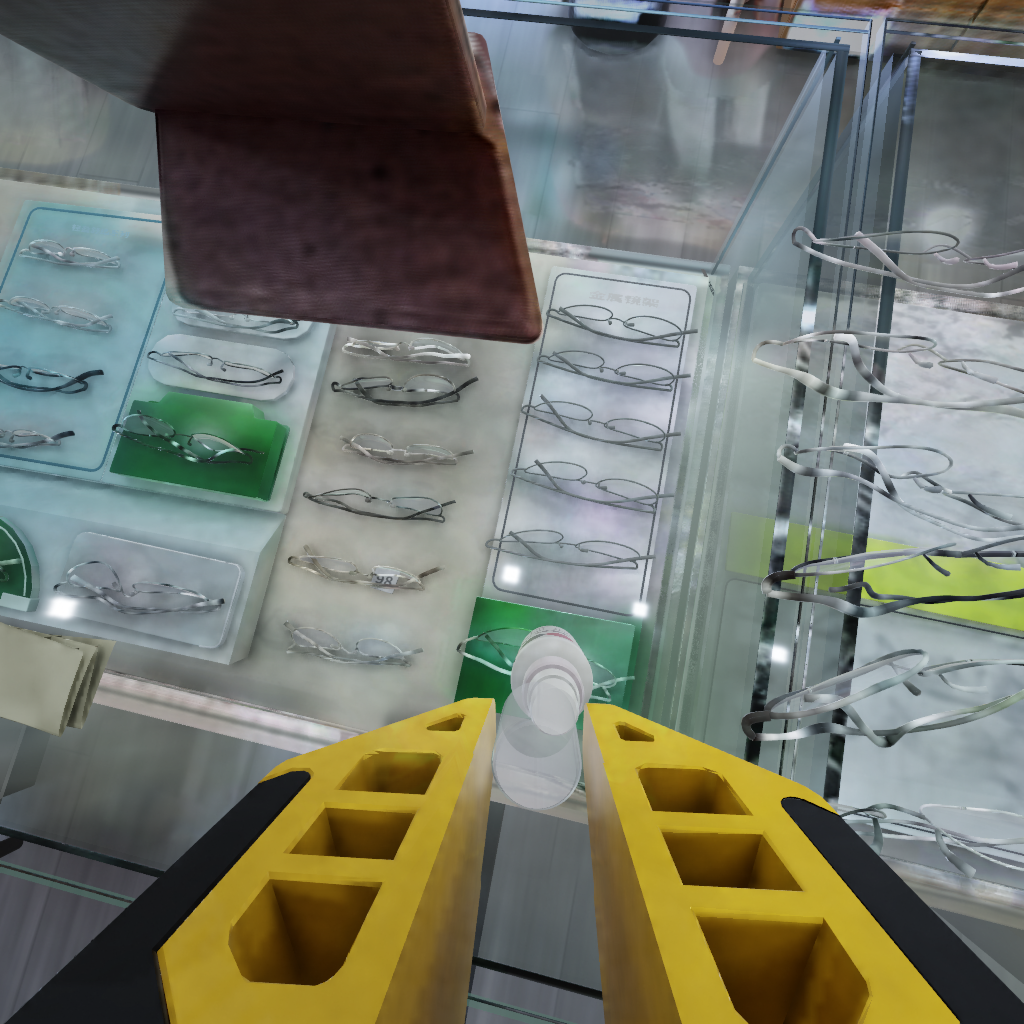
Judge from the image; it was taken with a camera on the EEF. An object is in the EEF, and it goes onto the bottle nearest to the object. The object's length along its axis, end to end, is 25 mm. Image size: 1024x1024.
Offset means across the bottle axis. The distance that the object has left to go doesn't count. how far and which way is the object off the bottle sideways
4.0 mm left

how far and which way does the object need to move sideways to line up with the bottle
4.0 mm right

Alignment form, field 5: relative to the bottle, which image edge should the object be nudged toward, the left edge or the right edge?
Right edge

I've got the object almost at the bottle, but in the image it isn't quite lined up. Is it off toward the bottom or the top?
top

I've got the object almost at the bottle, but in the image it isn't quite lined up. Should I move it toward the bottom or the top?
bottom

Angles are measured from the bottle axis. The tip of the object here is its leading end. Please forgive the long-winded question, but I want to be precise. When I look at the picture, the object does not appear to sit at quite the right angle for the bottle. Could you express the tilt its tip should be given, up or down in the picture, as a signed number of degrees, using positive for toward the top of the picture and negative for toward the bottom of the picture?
-4°
